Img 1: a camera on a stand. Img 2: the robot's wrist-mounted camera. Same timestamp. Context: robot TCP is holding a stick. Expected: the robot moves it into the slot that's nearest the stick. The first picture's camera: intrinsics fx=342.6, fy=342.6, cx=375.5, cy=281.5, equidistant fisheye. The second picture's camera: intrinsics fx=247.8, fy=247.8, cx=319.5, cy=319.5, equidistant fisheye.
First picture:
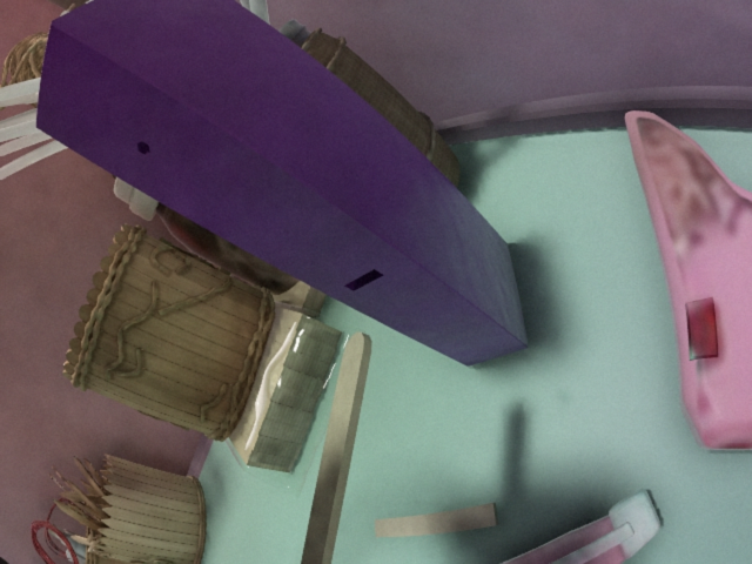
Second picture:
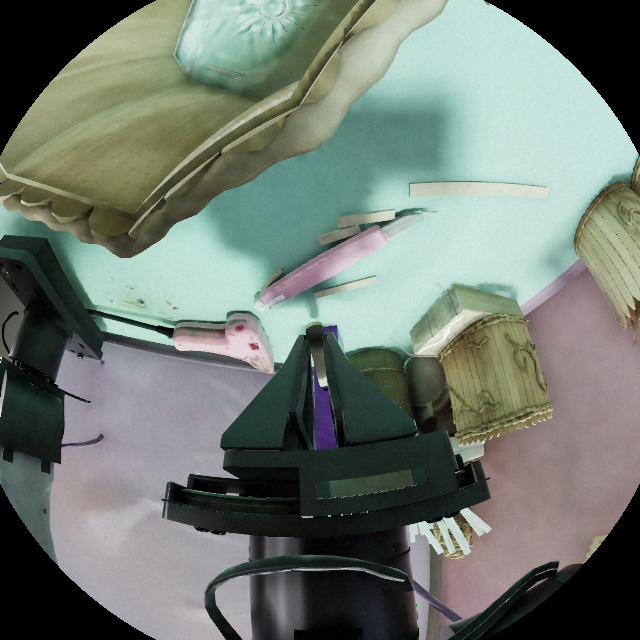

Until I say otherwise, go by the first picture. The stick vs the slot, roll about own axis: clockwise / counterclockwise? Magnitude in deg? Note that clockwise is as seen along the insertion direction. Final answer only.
13° counterclockwise
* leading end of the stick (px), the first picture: (360, 333)
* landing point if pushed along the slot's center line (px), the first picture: (364, 280)
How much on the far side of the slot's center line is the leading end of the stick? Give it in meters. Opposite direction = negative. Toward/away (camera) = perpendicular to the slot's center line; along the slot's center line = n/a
-0.0001
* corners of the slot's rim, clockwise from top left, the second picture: (322, 388), (334, 386), (334, 390), (323, 391)
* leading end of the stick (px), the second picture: (325, 384)
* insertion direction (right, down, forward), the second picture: [0.23, 0.51, 0.83]
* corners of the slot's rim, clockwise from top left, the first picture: (344, 285), (374, 269), (384, 275), (353, 291)
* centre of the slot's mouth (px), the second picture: (328, 389)
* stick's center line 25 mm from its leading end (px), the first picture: (338, 443)
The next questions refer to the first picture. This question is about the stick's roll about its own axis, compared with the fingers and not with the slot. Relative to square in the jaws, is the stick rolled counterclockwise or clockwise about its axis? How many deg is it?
10° counterclockwise
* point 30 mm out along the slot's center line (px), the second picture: (321, 380)
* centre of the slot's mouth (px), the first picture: (363, 280)
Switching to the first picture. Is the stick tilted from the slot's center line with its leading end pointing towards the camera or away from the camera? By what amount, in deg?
6° towards
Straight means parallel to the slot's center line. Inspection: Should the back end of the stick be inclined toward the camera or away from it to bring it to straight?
The back end should be inclined 6° toward the camera.
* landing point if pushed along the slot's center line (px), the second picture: (328, 389)
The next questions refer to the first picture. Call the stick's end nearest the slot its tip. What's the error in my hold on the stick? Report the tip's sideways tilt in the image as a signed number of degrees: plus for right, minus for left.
7°
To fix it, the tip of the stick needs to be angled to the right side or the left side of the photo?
It needs to be angled to the left side.
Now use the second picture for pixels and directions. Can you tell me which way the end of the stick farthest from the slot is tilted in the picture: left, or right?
Right
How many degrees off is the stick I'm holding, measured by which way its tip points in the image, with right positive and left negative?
-9°
